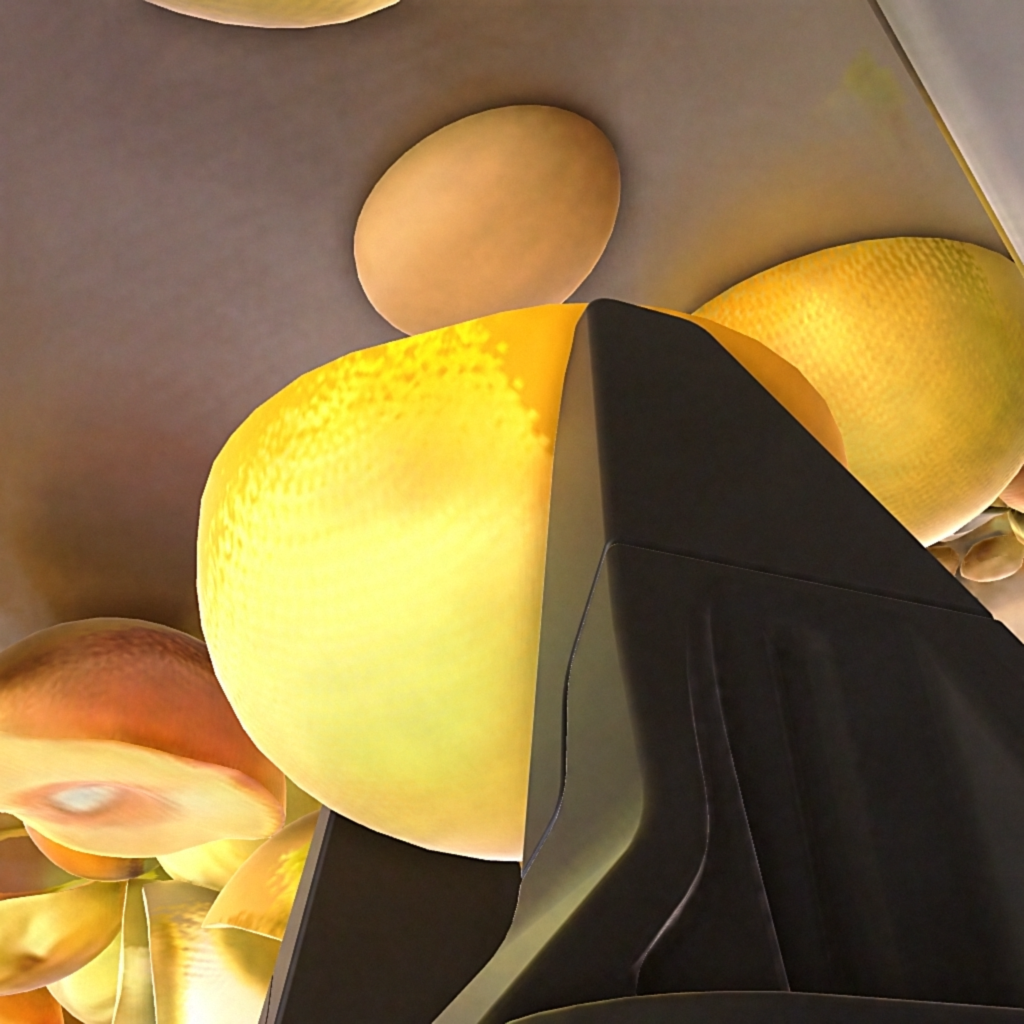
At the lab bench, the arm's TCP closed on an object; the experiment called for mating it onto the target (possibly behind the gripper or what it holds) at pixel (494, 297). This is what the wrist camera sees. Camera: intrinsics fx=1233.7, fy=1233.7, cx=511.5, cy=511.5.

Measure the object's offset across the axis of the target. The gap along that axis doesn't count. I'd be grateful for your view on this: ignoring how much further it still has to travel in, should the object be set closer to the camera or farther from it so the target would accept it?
farther
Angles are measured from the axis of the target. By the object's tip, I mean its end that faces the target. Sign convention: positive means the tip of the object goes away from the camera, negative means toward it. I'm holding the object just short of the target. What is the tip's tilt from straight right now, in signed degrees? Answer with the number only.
4
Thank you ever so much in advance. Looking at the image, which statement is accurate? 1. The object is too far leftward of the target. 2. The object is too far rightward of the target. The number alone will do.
2
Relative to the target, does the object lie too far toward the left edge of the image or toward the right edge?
It lies too far toward the right edge.
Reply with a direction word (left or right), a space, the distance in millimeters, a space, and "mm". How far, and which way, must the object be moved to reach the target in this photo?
left 0.7 mm
